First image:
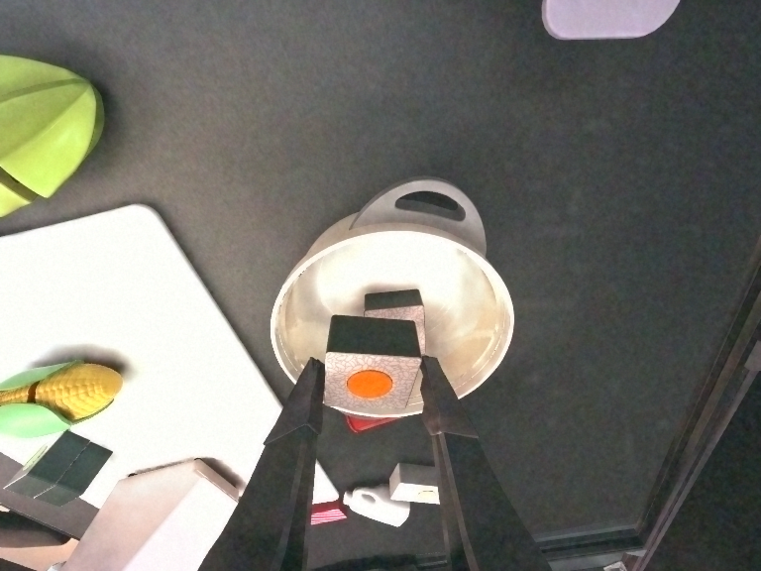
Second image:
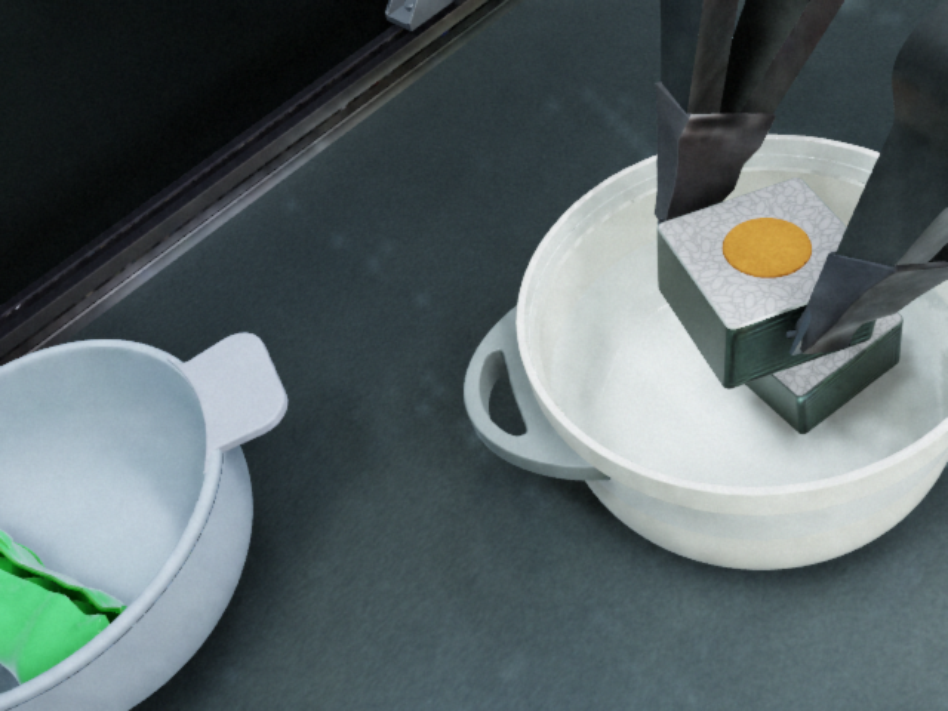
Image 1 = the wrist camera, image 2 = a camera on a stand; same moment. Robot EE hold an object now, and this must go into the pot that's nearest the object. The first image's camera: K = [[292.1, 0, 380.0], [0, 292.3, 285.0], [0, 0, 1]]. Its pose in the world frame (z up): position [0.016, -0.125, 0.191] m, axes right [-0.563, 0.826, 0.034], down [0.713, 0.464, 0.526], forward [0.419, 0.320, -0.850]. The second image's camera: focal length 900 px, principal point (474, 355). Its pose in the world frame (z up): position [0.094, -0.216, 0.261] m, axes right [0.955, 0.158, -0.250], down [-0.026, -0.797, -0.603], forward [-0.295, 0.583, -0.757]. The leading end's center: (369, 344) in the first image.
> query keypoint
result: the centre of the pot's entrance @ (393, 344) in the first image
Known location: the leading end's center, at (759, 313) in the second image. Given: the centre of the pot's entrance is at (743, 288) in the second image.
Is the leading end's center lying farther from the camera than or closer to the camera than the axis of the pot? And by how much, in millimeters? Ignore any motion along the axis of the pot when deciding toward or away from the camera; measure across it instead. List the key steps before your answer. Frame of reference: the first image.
The first image: leading end at (369, 344), pot at (393, 344)
The second image: leading end at (759, 313), pot at (743, 288)
Let g be the gap along the axis, d the offset away from the first image's camera, and s the offset to the right in the first image
s ≈ -11.1 mm
In the first image it looks -0.9 mm out along the axis: 0.69 g + 0.73 d + 0.04 s = -0.9
In the second image it looks 3.5 mm across the axis (right is positive): 0.81 d - 0.59 s = 3.5
Solving: g = 3.3 mm, d = -3.8 mm
So: closer, 3.8 mm

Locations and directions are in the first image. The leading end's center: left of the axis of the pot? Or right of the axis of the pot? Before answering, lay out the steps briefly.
Leading end at (369, 344), pot at (393, 344)
Gap along the axis ≈ 3.3 mm
Pushed straight in, it lands at (369, 339)
Its miss has a component of 23.1 px left
Scale that way ≈ 2.08 px/mm
Offset = 23.1 / 2.08 = 11.1 mm
So: left

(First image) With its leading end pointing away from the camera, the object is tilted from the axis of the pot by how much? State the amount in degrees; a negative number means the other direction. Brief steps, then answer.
If it were straight, the object would be seen about 43° from end-on
It's seen about 49° from end-on
Its rear end leans 49 - 43 = 6° farther from the camera, so its leading end points closer to the camera
So: -6

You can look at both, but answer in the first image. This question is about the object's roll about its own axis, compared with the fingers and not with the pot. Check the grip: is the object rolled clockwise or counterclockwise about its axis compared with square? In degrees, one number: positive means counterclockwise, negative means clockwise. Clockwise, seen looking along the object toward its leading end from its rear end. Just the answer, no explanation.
-8

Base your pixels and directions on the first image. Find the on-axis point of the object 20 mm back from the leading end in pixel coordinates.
(369, 381)

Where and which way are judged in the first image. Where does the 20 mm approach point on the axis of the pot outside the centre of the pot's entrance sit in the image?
(396, 376)

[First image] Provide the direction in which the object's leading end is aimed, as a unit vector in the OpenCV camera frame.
[-0.03, -0.61, 0.79]

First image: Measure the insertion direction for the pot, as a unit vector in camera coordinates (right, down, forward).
[-0.03, -0.53, 0.85]

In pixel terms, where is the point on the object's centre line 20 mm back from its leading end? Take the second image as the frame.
(767, 251)

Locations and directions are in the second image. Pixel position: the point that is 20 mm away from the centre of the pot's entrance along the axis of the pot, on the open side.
(741, 230)

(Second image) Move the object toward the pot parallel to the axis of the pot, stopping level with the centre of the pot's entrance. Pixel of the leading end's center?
(760, 322)
